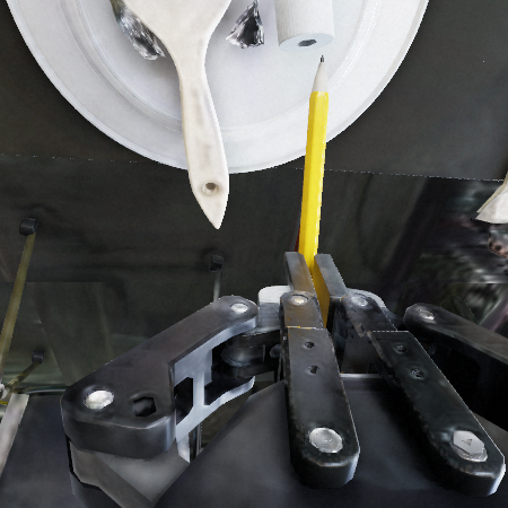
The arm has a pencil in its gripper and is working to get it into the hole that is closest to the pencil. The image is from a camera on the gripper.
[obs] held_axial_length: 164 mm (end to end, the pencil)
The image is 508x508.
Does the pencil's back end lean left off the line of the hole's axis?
yes

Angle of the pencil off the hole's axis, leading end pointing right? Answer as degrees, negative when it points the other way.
+10

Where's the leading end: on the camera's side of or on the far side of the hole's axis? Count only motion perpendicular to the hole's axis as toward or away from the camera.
camera's side

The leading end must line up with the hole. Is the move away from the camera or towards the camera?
away

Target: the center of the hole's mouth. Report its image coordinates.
(306, 43)

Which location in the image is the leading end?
(322, 55)

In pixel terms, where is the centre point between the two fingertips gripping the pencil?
(304, 274)

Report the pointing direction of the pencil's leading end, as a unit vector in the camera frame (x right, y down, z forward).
[0.05, -0.98, -0.17]

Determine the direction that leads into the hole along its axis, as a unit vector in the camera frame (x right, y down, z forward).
[-0.12, -0.98, -0.16]

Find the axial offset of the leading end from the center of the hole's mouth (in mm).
7

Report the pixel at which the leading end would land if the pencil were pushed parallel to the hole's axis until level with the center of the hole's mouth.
(320, 34)

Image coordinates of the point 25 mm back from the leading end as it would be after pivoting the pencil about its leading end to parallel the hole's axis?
(328, 124)
